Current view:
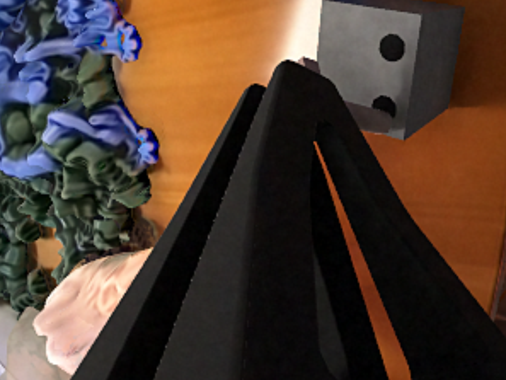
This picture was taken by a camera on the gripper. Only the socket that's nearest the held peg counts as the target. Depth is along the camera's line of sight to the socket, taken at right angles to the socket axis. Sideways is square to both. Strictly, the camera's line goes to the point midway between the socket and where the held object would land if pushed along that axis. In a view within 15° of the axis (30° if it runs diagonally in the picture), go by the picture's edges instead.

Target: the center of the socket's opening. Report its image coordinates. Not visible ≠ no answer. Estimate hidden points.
(383, 108)
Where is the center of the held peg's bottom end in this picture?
(382, 122)
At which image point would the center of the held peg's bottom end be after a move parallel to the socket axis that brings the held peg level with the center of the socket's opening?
(387, 120)
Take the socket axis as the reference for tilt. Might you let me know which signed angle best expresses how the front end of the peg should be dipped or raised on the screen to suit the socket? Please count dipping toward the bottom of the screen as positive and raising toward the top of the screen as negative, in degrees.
-26°
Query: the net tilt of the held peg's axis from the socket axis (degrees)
26
